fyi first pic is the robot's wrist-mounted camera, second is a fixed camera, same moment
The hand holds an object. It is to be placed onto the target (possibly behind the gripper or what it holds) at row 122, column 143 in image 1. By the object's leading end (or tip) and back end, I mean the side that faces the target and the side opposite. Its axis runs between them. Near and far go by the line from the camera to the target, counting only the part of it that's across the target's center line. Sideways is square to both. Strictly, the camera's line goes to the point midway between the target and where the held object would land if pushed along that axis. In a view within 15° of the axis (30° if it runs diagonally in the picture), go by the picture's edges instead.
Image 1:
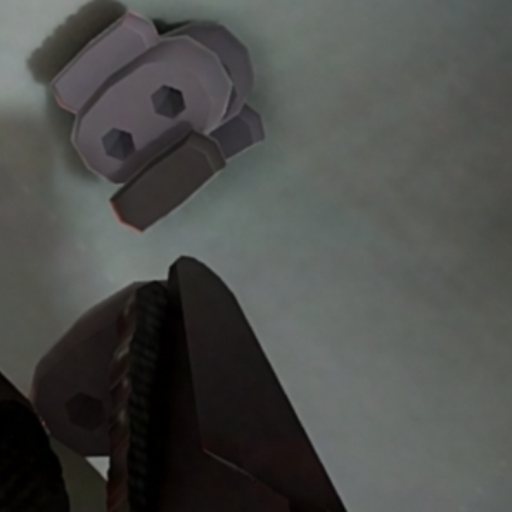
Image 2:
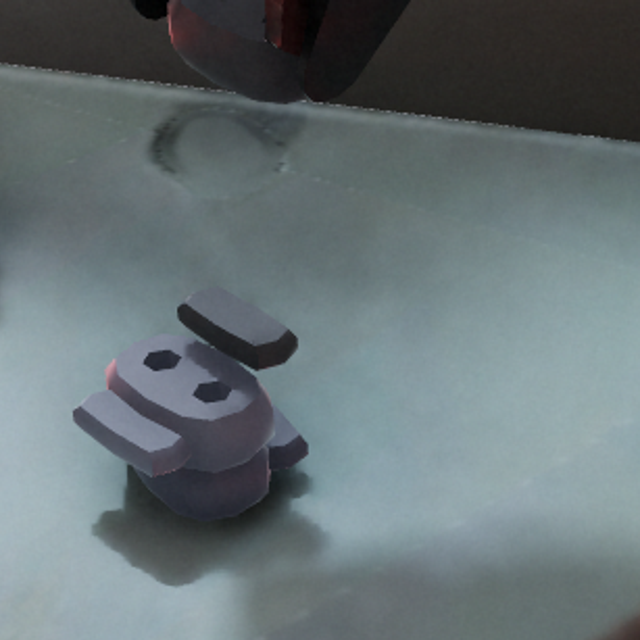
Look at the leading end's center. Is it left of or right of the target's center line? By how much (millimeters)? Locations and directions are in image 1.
right, 12.1 mm
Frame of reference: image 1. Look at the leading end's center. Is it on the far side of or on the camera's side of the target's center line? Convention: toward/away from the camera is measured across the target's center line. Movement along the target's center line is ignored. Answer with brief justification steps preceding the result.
Image 1: leading end at (137, 350), target at (143, 122)
Image 2: leading end at (258, 64), target at (186, 375)
Let g be the gap along the axis, d the offset away from image 1's camera, and s the offset to the right in image 1
s ≈ 12.1 mm
In image 1 it looks 19.7 mm out along the axis: 0.47 g + 0.88 d - 0.06 s = 19.7
In image 2 it looks 32.8 mm out along the axis: 0.83 g - 0.33 d + 0.46 s = 32.8
Solving: g = 34.7 mm, d = 4.7 mm
=> far side
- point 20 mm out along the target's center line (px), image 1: (96, 194)
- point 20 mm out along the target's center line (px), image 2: (173, 224)
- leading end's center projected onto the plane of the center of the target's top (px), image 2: (274, 332)
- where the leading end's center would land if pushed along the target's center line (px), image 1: (212, 200)
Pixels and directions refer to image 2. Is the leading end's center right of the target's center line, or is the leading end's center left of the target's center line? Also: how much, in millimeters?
right, 10.5 mm
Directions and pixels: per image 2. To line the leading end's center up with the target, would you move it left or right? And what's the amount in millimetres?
left, 10.5 mm
